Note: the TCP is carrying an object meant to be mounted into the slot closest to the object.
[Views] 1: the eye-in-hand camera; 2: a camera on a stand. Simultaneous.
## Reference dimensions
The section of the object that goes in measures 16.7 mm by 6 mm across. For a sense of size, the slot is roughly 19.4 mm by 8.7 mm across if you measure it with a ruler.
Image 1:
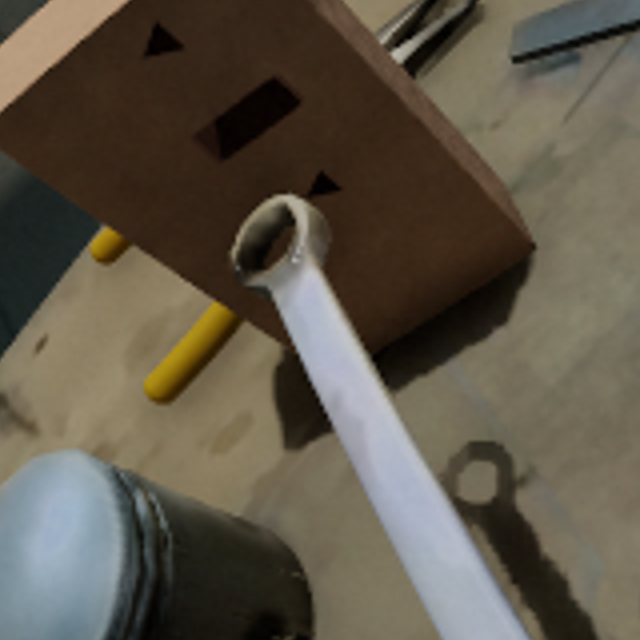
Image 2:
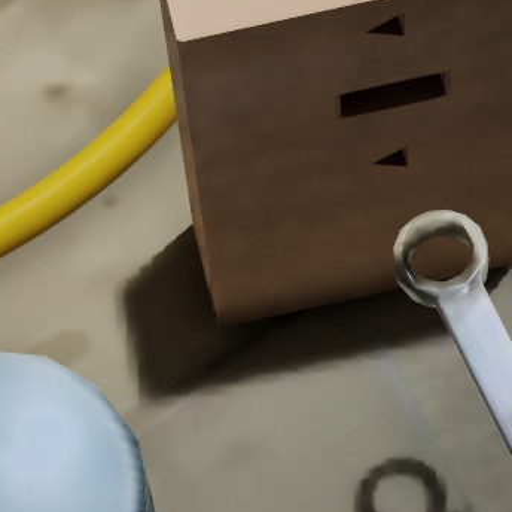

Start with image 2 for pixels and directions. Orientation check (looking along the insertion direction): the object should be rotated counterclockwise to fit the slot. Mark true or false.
False
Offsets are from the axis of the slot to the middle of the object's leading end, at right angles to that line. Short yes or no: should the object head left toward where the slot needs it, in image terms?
No
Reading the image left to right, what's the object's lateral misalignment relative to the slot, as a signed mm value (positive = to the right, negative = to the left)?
-1 mm
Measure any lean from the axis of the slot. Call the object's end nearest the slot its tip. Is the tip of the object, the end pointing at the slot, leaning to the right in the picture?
No
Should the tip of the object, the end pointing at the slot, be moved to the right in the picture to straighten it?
Yes
